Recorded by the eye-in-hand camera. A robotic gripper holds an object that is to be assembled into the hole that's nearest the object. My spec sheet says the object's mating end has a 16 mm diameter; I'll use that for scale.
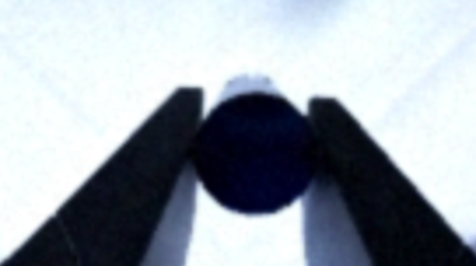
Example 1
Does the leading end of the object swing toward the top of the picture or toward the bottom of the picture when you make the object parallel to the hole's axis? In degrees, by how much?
Up, 6°

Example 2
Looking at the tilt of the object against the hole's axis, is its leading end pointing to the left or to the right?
Left

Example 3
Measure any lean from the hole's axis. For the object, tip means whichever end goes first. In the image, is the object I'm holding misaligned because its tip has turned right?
No

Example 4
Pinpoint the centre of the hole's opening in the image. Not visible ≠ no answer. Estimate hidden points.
[251, 105]

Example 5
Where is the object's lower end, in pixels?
[249, 116]

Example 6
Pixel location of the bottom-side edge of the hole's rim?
[251, 138]

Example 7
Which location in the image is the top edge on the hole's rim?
[251, 72]

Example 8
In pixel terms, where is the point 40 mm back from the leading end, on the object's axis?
[252, 143]

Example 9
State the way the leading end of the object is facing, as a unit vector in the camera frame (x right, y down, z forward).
[0.02, -0.05, 1.00]

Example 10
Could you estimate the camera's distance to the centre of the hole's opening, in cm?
15.3 cm

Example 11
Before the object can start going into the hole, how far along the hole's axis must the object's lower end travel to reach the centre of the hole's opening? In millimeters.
Hard to tell from nearly end-on: probably 22 to 39 mm. A side view would help.
